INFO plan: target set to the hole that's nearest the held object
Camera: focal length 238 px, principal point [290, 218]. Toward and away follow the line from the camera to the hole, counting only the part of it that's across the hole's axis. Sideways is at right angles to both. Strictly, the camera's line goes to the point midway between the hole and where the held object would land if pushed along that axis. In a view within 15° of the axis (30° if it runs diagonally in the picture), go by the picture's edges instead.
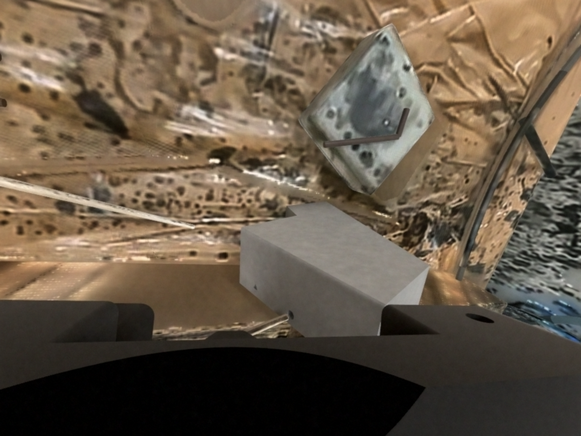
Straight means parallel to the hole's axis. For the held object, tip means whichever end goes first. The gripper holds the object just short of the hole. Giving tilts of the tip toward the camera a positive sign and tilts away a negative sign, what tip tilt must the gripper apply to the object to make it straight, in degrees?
-9°
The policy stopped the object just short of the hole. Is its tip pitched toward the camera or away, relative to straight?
Its tip is pitched toward the camera.
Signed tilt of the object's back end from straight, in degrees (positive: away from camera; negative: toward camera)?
+9°
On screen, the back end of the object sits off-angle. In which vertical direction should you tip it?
Down
